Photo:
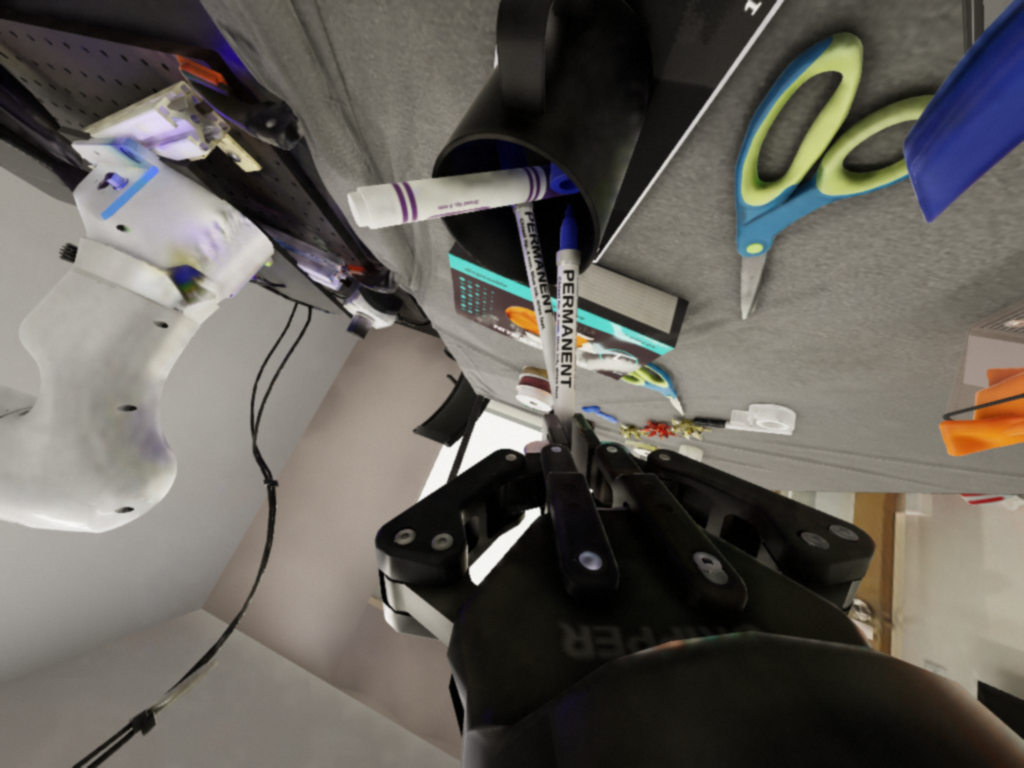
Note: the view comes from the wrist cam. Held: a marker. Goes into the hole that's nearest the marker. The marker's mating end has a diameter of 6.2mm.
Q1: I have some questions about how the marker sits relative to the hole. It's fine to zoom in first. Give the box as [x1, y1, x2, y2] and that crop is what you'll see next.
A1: [510, 150, 640, 280]
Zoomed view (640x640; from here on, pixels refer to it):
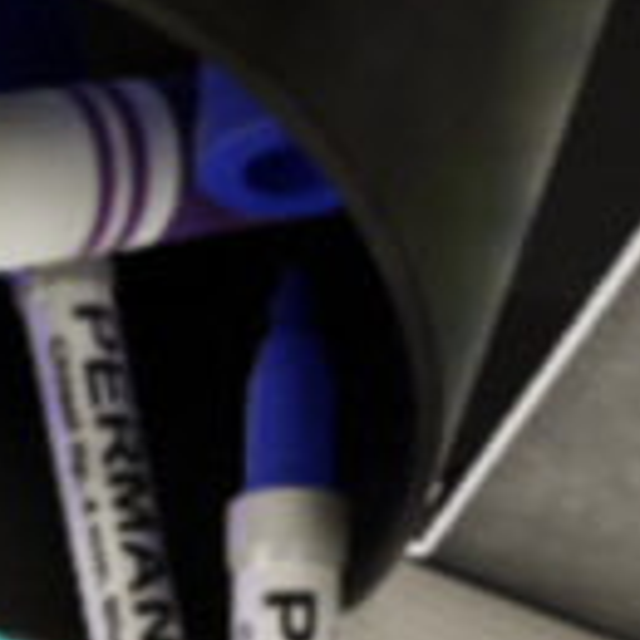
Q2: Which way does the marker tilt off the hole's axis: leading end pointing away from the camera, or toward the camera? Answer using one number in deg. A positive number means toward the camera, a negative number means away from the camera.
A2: -1.0
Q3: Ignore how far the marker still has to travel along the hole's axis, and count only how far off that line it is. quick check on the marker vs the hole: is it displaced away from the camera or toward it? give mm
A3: away from the camera, 3.2 mm
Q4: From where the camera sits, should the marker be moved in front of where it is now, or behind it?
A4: in front
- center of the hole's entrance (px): [293, 171]
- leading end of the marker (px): [293, 270]
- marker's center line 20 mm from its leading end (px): [287, 476]
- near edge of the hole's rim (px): [294, 146]
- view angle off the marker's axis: 66.0°
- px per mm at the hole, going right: 10.4
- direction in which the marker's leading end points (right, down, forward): [0.01, -1.00, -0.10]
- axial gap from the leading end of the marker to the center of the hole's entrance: 7.8 mm
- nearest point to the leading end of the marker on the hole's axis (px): [290, 256]
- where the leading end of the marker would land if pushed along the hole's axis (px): [296, 188]
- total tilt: 1.0°
